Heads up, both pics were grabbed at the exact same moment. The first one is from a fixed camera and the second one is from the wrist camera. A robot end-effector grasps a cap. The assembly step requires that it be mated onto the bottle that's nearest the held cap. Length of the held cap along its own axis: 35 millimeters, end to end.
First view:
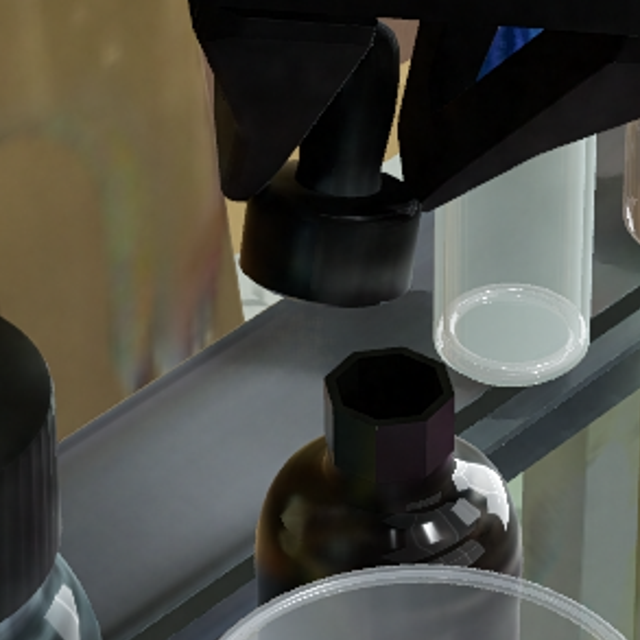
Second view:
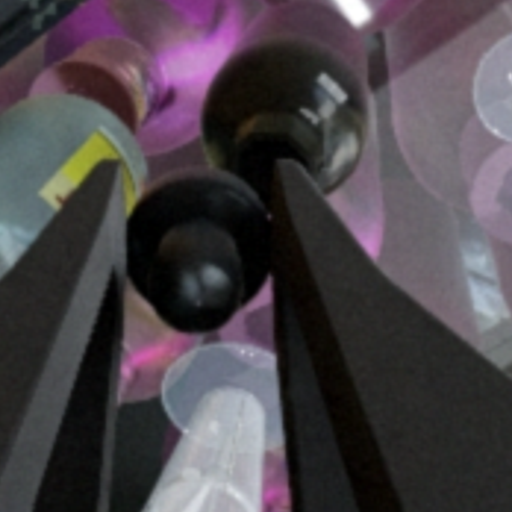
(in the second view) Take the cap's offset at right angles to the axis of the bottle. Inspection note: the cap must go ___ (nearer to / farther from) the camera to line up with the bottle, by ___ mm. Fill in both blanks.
Nearer to, 4.7 mm
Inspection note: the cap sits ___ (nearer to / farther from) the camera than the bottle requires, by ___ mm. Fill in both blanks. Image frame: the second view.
Farther from, 4.7 mm
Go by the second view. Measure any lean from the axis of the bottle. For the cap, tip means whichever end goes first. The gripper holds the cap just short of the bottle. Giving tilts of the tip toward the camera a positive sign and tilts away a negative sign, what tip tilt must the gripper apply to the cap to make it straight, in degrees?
+16.8°
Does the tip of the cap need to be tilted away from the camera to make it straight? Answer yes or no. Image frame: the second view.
no
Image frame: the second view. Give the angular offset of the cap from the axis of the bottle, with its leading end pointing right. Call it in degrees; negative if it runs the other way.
-5.5
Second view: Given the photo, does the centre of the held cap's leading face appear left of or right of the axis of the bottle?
left
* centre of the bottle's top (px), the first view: (388, 386)
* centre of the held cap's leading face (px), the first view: (324, 279)
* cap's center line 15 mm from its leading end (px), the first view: (339, 168)
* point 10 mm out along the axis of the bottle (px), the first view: (389, 324)
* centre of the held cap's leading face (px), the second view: (199, 232)
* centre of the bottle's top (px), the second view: (269, 174)
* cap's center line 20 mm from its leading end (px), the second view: (196, 267)
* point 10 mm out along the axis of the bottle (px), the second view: (262, 198)
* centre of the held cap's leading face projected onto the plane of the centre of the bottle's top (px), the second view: (221, 182)
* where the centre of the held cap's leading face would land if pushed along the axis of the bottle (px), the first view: (325, 403)
